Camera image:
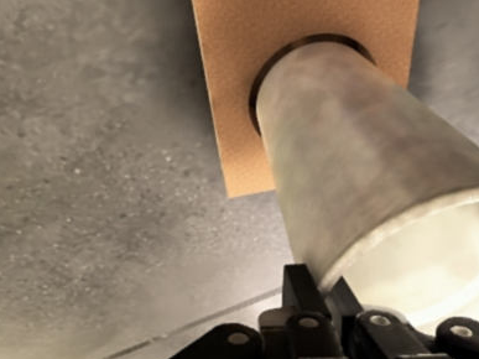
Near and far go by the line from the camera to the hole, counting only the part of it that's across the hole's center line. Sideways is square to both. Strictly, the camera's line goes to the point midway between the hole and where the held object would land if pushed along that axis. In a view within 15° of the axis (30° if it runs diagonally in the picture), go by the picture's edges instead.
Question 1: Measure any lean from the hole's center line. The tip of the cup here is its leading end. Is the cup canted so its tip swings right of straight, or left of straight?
Left
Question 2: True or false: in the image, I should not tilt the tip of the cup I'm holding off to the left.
True
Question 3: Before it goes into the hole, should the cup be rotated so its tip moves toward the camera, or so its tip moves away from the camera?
It should be rotated so its tip moves toward the camera.
